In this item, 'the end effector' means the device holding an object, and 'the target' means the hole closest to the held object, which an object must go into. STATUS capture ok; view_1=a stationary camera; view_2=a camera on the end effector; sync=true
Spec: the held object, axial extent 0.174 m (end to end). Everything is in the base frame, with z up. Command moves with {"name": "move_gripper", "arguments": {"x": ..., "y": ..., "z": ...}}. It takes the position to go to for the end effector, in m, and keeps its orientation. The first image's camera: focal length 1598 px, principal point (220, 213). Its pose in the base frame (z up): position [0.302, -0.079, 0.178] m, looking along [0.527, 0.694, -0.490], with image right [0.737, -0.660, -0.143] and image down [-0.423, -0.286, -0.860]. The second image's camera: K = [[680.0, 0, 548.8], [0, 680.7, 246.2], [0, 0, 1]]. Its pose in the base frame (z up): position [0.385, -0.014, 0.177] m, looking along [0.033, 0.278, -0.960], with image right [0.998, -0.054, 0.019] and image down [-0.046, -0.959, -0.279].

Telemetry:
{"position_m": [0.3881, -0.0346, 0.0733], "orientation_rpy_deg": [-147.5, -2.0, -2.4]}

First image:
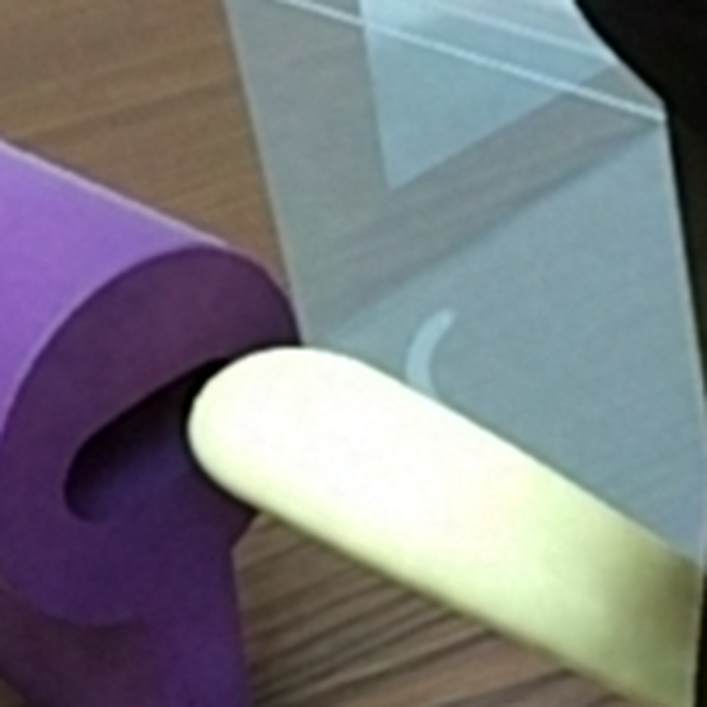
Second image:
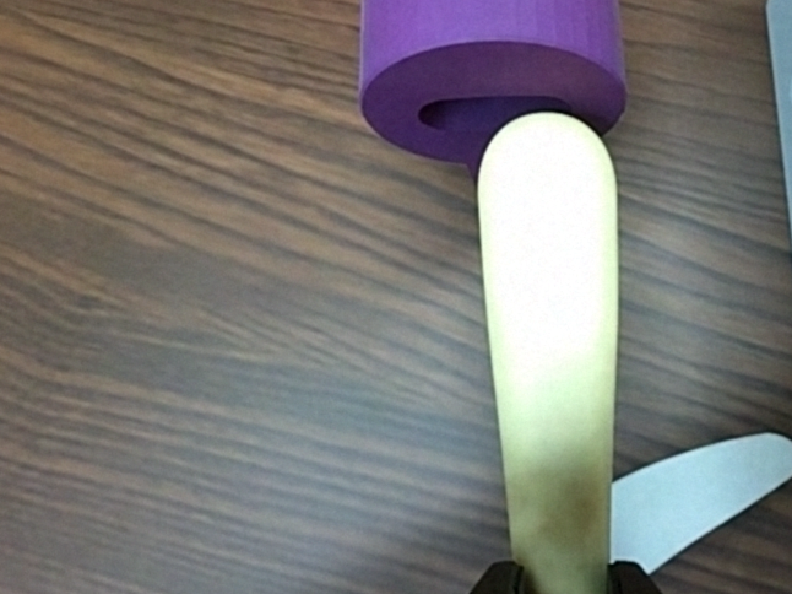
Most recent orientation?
[-147.5, -2.0, -2.4]
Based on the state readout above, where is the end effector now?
[0.3881, -0.0346, 0.0733]
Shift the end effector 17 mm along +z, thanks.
{"name": "move_gripper", "arguments": {"x": 0.3881, "y": -0.0346, "z": 0.0903}}
